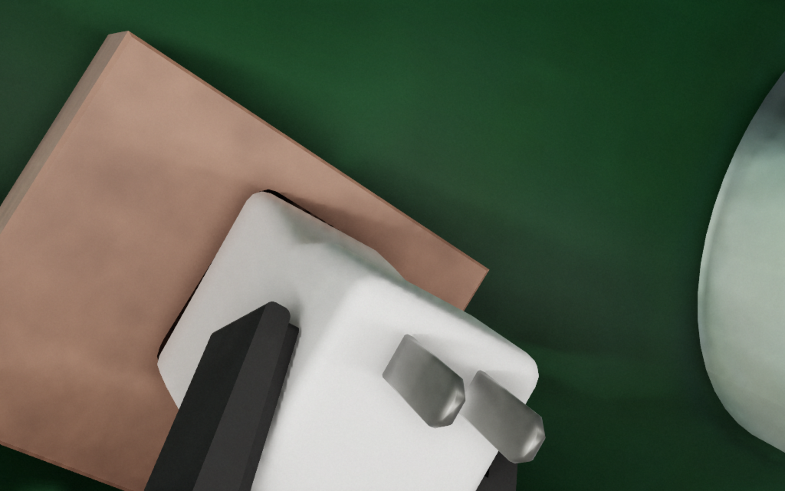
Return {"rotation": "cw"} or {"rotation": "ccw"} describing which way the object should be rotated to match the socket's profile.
{"rotation": "cw"}
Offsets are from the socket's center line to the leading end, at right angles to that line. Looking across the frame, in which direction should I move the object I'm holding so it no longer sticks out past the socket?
To the right.
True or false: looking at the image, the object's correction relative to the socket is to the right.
True
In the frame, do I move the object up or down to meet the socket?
down
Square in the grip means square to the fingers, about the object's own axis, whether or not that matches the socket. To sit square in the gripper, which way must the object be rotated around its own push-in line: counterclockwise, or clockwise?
It must be rotated clockwise, by 2 degrees.
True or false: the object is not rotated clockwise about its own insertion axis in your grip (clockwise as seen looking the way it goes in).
True
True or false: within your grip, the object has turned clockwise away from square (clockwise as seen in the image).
False
